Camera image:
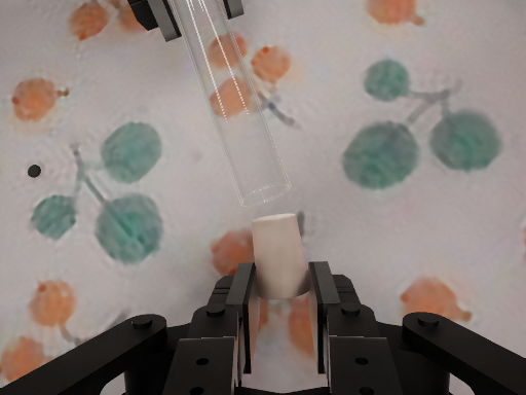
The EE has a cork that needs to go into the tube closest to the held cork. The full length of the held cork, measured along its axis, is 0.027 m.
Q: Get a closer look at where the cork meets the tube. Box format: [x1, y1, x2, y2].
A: [160, 160, 350, 350]
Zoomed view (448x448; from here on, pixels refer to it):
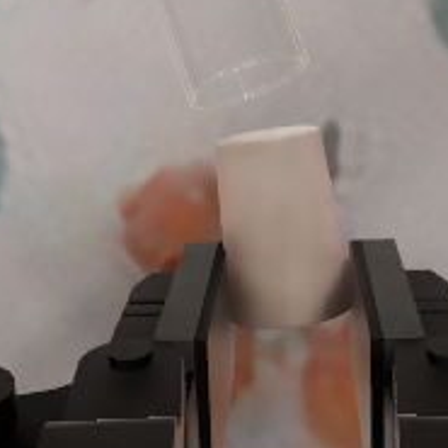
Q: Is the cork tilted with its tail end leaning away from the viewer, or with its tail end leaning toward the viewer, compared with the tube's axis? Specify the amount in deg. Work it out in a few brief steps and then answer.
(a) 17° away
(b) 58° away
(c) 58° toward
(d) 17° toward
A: If it were straight, the cork would be seen about 79° from end-on
It's seen about 96° from end-on
Its tail end leans 96 - 79 = 17° away from the viewer, so its leading end points toward the viewer
Answer: a
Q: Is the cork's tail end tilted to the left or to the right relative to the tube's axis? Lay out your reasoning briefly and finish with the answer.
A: Leading end at (266, 134)
20 mm back along its center line: (286, 265)
If it were straight, that would be at (312, 262)
The difference has a component of 26.3 px to the left
At about 6.76 px/mm, that's 26.3 / 6.76 = 3.9 mm
Its tail end leans asin(3.9 / 20) = 11° that way, so its leading end points to the right
Answer: Left
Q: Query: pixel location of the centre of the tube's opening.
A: (249, 83)
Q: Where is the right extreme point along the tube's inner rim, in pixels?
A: (302, 64)
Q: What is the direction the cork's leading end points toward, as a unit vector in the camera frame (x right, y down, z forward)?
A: [-0.15, -0.99, -0.06]
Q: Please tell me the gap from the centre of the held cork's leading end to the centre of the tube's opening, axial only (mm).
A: 8.3 mm
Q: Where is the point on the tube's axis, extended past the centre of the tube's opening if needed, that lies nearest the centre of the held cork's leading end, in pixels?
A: (267, 134)
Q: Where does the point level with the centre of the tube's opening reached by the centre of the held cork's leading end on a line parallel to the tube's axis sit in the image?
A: (248, 83)
